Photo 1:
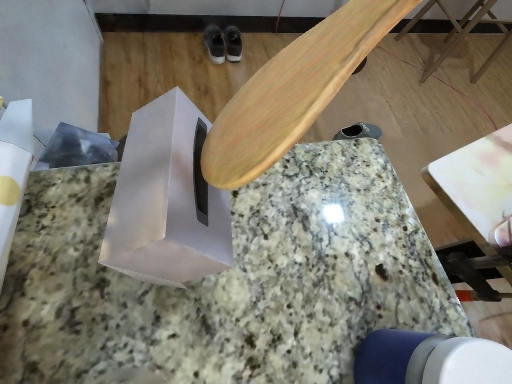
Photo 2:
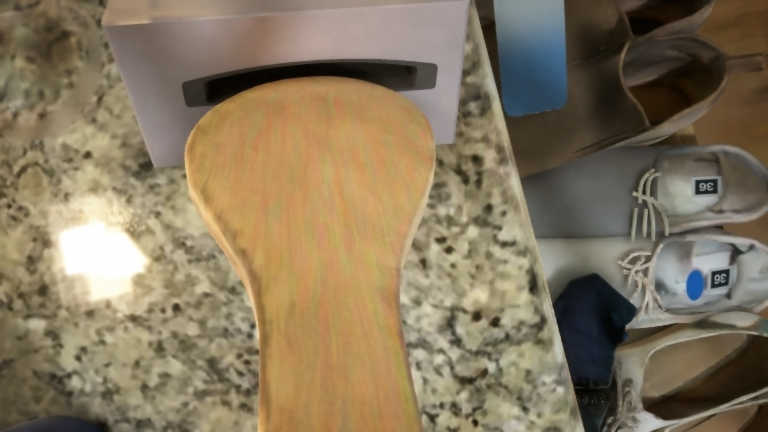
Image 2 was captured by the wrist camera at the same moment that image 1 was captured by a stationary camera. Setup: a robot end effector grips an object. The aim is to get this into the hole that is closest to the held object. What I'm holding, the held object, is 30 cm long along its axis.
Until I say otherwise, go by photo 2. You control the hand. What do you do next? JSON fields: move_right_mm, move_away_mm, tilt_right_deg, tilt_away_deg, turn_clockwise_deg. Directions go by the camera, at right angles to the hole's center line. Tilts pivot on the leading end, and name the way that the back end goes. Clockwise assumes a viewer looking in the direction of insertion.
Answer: {"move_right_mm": 1.9, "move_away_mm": 0.3, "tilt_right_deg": 0, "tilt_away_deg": 16, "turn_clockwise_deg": 0}
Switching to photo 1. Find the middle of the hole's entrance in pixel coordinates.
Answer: x=200, y=163
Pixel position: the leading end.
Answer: x=203, y=164
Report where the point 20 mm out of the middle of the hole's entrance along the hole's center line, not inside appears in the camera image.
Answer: x=229, y=150
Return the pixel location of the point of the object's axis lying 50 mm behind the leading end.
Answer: x=266, y=110
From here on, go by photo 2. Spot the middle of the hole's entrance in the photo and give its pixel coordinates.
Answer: x=311, y=79
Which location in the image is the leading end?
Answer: x=305, y=83
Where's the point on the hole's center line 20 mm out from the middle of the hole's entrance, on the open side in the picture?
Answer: x=314, y=122
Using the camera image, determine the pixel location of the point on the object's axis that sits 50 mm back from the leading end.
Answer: x=310, y=157
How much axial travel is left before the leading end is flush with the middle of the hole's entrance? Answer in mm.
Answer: 2.1 mm
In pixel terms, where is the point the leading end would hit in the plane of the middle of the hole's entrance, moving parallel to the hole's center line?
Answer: x=305, y=79
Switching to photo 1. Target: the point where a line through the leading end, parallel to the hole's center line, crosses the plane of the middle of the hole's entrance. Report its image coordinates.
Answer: x=200, y=165
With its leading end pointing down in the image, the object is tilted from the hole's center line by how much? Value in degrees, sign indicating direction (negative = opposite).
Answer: 12
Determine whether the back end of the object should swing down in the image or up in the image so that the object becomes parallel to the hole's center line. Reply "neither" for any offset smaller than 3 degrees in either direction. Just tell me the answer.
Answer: Down
